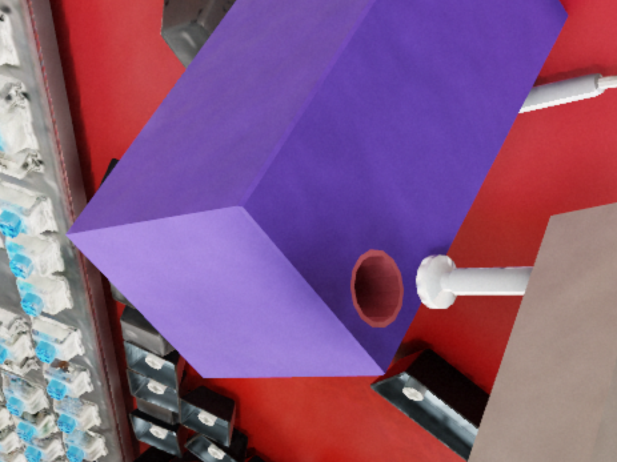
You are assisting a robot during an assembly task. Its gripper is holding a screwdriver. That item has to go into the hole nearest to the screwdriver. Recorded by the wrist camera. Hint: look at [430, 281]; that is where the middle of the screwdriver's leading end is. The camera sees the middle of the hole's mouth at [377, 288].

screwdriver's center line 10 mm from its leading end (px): [492, 281]
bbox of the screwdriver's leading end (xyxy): [414, 255, 447, 308]
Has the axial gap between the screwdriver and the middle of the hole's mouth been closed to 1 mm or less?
no
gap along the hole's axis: 0.65 cm
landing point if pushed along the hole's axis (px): [394, 285]
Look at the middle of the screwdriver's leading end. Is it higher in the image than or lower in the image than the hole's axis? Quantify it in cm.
0.03 cm higher
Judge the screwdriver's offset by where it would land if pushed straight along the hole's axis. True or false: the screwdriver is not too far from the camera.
False
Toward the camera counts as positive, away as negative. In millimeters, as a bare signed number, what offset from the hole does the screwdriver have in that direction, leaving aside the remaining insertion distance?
-3.4
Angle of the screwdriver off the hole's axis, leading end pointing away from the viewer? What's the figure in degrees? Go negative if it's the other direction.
0
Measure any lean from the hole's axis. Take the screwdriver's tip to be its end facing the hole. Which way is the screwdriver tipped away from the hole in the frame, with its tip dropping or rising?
rising
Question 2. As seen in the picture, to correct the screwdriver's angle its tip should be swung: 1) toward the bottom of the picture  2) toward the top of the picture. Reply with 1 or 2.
1
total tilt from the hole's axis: 3°
